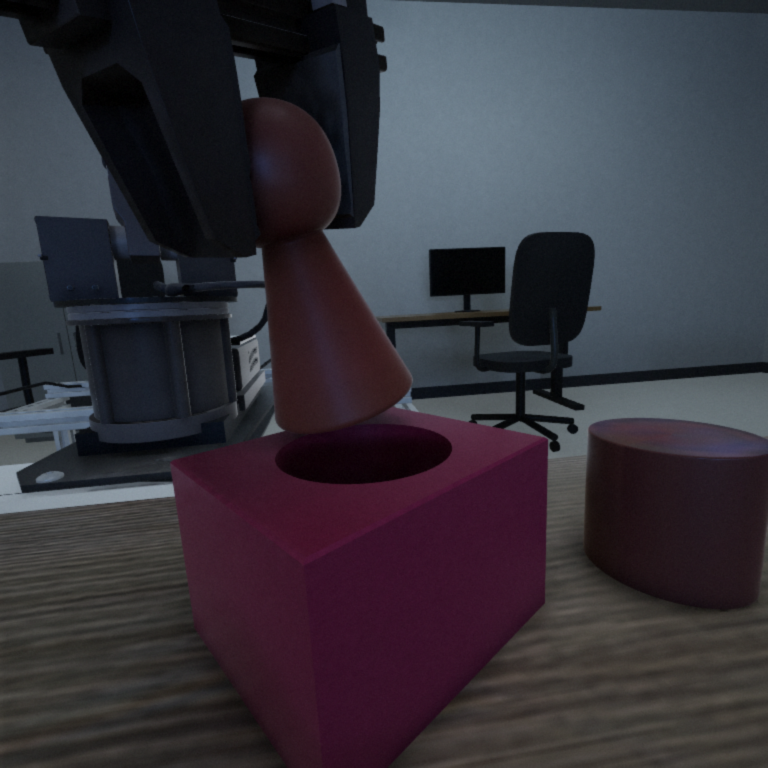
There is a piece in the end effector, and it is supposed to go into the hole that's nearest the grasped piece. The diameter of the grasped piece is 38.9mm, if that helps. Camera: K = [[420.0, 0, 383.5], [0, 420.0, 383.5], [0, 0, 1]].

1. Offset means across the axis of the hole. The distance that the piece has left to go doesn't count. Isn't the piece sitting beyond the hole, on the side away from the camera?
Yes

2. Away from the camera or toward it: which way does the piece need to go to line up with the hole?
toward

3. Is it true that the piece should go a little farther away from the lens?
No

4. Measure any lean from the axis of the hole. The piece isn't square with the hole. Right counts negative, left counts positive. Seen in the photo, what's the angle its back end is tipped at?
13°

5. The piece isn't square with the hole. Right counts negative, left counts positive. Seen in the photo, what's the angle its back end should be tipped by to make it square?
-13°

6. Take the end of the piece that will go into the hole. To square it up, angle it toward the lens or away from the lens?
Toward the lens

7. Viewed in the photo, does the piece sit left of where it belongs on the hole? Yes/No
Yes

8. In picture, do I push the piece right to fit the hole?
Yes

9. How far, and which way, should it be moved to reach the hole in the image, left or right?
4.0 mm right
